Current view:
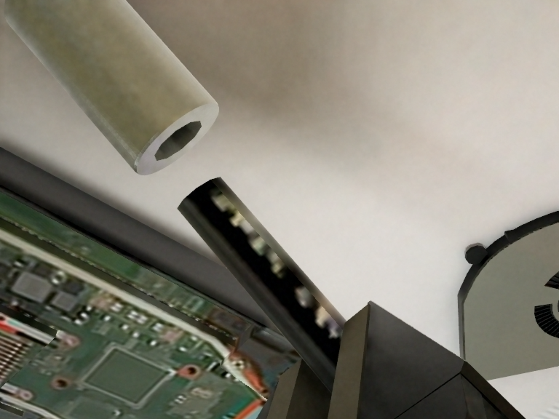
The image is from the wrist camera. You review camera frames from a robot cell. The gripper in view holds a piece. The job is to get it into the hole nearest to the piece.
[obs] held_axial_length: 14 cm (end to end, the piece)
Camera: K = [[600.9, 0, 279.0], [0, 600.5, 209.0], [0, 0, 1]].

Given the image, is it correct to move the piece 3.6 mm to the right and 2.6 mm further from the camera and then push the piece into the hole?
Yes. It's already straight, so go ahead.
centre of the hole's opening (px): (179, 140)
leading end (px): (199, 192)
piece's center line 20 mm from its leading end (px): (270, 275)
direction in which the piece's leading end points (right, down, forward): [-0.66, -0.75, 0.09]
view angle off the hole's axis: 73°
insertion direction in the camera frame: [-0.66, -0.75, 0.10]
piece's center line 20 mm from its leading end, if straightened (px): (270, 274)
